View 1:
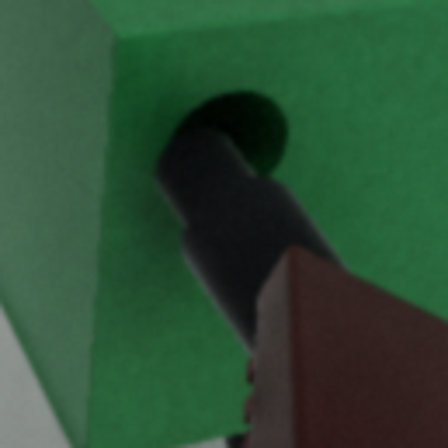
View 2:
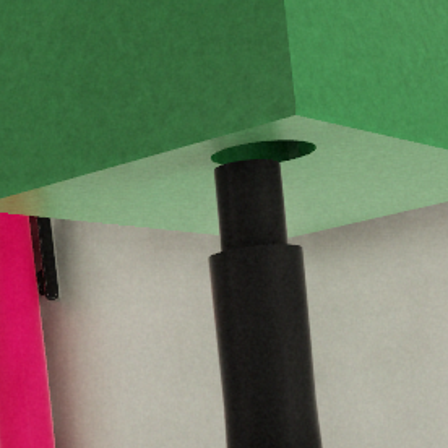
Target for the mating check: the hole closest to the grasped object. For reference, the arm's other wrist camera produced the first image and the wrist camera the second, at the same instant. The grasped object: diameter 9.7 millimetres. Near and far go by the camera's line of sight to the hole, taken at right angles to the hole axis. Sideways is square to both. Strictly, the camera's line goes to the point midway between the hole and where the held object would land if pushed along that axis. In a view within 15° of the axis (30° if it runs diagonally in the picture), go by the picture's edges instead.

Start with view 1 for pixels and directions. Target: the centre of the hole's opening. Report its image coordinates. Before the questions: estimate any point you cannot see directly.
(226, 149)
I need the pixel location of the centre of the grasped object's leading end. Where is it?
(194, 164)
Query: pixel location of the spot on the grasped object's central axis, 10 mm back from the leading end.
(245, 236)
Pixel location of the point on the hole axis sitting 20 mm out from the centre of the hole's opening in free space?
(338, 297)
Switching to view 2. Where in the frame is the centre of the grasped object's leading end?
(247, 167)
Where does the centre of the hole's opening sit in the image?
(263, 153)
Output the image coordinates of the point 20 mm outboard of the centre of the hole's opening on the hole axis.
(282, 343)
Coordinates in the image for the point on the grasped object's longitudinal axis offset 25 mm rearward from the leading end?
(271, 415)
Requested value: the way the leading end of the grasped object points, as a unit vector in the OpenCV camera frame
[-0.12, -0.94, 0.32]
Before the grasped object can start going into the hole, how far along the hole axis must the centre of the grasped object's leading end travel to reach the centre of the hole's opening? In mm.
2.1 mm
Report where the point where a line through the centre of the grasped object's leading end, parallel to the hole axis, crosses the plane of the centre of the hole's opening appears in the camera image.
(245, 147)
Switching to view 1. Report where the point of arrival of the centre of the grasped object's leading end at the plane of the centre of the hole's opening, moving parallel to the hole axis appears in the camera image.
(184, 150)
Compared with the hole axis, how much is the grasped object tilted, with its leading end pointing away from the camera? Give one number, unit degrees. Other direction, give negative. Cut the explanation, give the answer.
1
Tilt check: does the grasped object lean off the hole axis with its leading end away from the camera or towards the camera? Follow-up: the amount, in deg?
away, 1 deg
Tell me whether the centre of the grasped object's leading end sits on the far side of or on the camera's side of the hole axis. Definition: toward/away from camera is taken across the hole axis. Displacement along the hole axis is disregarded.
camera's side
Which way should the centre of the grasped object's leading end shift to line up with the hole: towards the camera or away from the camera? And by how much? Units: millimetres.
away, 2.7 mm
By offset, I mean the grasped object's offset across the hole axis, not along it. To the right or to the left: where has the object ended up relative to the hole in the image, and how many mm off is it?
To the left, 2.9 mm
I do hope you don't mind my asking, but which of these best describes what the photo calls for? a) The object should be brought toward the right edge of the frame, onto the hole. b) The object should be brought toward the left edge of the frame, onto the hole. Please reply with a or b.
a
